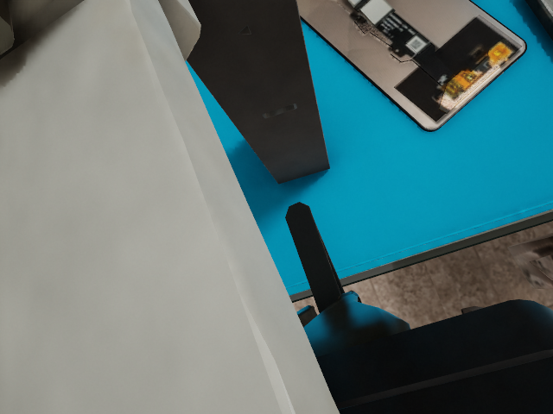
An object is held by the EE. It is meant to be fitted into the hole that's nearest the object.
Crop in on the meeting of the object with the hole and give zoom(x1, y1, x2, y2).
zoom(170, 70, 470, 370)
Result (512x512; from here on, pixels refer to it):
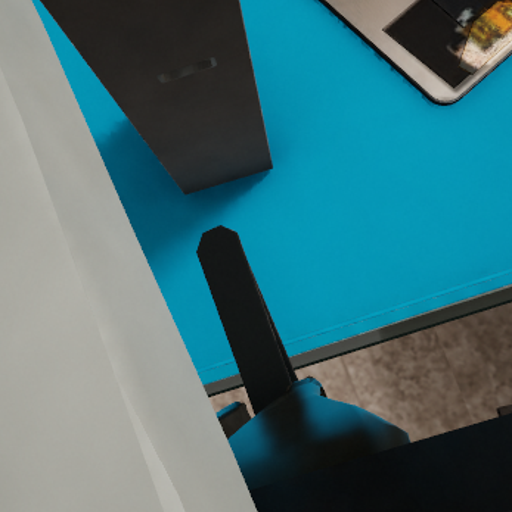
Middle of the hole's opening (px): [186, 70]
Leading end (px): [212, 227]
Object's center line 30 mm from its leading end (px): [268, 371]
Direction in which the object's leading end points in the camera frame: [-0.35, -0.93, 0.15]
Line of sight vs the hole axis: 62.4°
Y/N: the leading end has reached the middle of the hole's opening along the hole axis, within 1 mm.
No
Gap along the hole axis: 35 mm
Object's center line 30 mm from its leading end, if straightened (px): [253, 376]
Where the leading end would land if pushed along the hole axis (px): [171, 75]
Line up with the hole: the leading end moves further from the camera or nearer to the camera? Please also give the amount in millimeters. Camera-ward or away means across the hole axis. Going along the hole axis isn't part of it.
0 mm
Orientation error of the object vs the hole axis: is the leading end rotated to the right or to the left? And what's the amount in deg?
Left, 5.7°
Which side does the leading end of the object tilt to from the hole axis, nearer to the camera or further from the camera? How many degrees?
Nearer, 6.0°
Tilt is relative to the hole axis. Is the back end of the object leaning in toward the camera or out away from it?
away
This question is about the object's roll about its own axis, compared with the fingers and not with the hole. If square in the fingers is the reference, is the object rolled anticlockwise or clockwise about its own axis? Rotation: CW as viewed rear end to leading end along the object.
Anticlockwise
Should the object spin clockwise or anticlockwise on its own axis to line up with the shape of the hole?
Clockwise
